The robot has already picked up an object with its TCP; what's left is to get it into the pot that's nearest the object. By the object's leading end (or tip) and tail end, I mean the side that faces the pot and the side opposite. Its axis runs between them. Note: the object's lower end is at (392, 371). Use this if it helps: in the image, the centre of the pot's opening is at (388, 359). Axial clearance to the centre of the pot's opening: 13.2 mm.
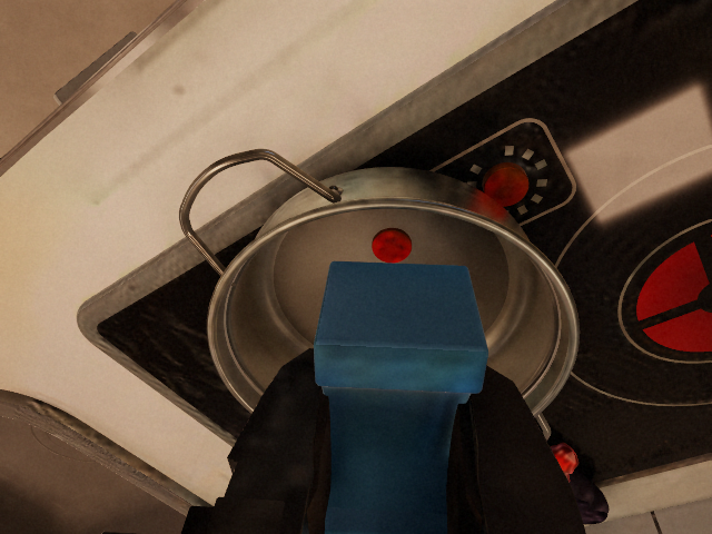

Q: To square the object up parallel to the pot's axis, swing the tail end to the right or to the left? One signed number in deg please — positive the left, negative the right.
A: 0
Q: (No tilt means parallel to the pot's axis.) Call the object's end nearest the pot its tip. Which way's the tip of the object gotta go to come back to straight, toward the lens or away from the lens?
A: Toward
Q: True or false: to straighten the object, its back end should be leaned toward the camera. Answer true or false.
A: false
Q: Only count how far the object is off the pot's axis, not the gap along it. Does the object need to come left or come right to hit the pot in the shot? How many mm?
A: Left, 1.1 mm
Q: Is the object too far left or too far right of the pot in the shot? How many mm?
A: Right, 1.1 mm
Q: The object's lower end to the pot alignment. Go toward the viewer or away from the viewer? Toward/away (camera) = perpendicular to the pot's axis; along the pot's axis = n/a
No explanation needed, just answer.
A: away
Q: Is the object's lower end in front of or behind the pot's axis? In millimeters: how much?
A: in front, 10.1 mm
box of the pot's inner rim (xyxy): [215, 210, 569, 458]
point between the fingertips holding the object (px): (392, 388)
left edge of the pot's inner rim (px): (218, 354)
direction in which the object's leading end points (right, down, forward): [0.06, -0.51, 0.86]
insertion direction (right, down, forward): [0.06, -0.61, 0.79]
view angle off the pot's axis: 47°
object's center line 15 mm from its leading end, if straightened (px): (392, 423)
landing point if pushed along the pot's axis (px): (392, 332)
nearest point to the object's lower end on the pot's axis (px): (387, 398)
